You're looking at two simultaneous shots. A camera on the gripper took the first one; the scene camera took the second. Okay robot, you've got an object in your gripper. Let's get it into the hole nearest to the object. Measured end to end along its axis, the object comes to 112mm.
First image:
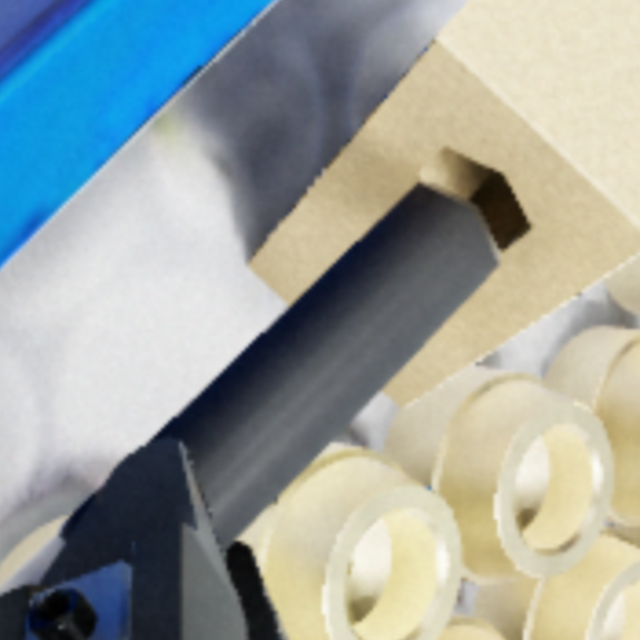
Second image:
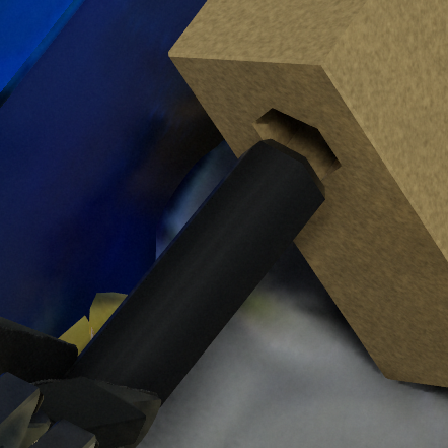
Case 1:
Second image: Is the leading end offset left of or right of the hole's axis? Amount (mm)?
Right, 1.5 mm
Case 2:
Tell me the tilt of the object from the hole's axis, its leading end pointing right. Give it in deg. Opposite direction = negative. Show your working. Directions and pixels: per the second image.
Leading end at (290, 168)
30 mm back along its center line: (187, 296)
If it were straight, that would be at (196, 298)
The difference has a component of 8.8 px left
At about 6.08 px/mm, that's 8.8 / 6.08 = 1.4 mm
Its rear end leans asin(1.4 / 30) = 3° that way, so its leading end points right
Final answer: 3
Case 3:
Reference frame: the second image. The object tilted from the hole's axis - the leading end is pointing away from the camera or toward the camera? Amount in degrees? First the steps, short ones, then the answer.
Leading end at (290, 168)
30 mm back along its center line: (187, 296)
If it were straight, that would be at (196, 298)
The difference has a component of 3.4 px away from the camera
At about 2.65 px/mm, that's 3.4 / 2.65 = 1.3 mm
Its rear end leans asin(1.3 / 30) = 2° that way, so its leading end points toward the camera
Final answer: Toward, 2 degrees
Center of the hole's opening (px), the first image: (474, 200)
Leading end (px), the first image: (455, 225)
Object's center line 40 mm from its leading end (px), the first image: (250, 431)
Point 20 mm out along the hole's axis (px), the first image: (386, 303)
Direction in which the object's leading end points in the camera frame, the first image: [0.66, -0.62, 0.42]
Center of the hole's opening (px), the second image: (296, 144)
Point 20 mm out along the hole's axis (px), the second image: (234, 230)
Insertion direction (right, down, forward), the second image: [0.53, -0.70, 0.47]
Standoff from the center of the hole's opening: 4.0 mm
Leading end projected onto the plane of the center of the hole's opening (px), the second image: (302, 151)
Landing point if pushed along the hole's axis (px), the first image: (471, 206)
